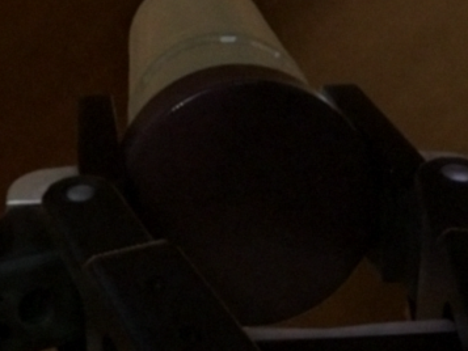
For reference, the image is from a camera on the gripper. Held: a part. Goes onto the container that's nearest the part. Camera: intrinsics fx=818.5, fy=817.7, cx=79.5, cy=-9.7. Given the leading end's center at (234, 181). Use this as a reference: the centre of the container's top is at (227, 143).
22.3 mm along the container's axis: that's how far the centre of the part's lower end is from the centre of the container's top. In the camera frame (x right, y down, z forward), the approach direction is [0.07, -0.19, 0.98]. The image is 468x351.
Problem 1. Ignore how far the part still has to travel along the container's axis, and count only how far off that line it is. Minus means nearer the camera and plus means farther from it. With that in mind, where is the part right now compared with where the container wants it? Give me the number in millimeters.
-2 mm

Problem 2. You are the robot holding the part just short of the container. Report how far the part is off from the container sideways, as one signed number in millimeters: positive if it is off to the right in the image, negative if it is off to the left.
-1 mm

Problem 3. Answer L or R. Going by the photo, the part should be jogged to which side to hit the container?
R

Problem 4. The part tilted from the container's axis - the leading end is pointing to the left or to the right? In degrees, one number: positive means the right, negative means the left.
-5

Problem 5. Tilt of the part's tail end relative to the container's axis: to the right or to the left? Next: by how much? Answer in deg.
Right, 5°

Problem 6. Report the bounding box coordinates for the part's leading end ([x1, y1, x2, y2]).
[113, 62, 355, 294]

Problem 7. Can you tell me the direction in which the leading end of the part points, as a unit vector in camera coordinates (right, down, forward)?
[-0.02, -0.15, 0.99]

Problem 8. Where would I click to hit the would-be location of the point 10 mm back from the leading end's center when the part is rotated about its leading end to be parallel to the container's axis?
(241, 205)

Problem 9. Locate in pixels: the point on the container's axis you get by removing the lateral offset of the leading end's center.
(240, 189)

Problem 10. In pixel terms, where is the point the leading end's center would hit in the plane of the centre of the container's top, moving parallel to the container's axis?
(222, 136)
